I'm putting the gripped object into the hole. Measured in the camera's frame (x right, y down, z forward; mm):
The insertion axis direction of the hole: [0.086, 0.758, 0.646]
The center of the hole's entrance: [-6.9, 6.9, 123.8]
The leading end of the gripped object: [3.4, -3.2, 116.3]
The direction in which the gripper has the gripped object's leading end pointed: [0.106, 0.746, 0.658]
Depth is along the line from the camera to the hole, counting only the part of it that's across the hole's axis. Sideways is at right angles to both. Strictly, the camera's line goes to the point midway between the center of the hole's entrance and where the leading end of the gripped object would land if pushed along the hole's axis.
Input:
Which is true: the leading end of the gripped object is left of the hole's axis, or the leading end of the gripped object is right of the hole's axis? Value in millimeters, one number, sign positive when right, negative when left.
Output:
+11

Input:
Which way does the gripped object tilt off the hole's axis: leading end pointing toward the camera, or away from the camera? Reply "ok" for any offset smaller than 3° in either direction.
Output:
ok

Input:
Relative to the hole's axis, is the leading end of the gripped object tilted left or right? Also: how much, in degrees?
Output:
1° right
